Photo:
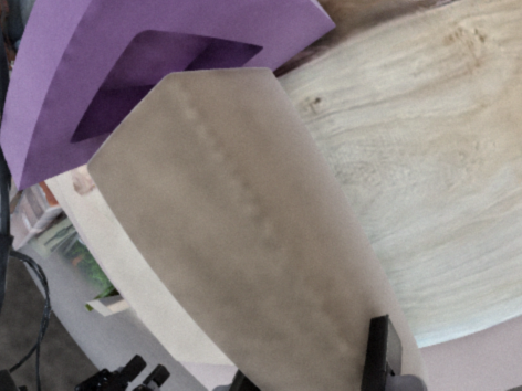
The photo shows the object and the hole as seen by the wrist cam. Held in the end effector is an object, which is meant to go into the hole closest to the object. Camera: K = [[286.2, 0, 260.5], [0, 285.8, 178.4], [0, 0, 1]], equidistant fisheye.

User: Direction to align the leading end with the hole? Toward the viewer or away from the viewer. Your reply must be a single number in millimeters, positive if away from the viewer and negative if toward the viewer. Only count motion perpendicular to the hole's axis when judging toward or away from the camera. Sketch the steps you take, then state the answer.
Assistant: Leading end at (184, 105), hole at (174, 85)
Gap along the axis ≈ 7.5 mm
Pushed straight in, it lands at (174, 89)
Its miss has a component of 2.8 px away from the viewer
Scale that way ≈ 0.96 px/mm
Offset = 2.8 / 0.96 = 2.9 mm
Answer: -2.9
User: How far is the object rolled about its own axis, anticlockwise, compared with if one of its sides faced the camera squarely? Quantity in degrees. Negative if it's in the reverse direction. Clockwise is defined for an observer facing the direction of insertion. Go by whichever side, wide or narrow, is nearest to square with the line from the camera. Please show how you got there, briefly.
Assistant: Across its leading end, its midline runs from (146, 138) to (234, 65)
Square to the camera, that would run from (128, 142) to (241, 71)
So it's rolled about 35° anticlockwise
Answer: +35
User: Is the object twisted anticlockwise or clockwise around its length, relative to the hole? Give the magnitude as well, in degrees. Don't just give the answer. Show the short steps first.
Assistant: Across its leading end, its midline runs from (146, 138) to (234, 65)
Matched to the hole, that would run from (148, 138) to (232, 65)
So it's rolled about 2° clockwise
Answer: Clockwise, 2 degrees
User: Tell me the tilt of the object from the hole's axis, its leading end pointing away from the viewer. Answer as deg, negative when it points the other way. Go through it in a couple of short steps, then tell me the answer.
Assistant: Leading end at (184, 105)
50 mm back along its center line: (257, 220)
If it were straight, that would be at (258, 222)
The difference has a component of 1.9 px away from the viewer
At about 0.51 px/mm, that's 1.9 / 0.51 = 3.7 mm
Its rear end leans asin(3.7 / 50) = 4° that way, so its leading end points toward the viewer
Answer: -4
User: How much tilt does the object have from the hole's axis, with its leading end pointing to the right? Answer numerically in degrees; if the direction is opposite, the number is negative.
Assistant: 0
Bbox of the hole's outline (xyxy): [67, 28, 265, 145]
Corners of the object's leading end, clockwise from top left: (168, 68), (268, 65), (191, 121), (82, 165)
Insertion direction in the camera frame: [-0.53, -0.84, -0.07]
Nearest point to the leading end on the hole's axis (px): (184, 102)
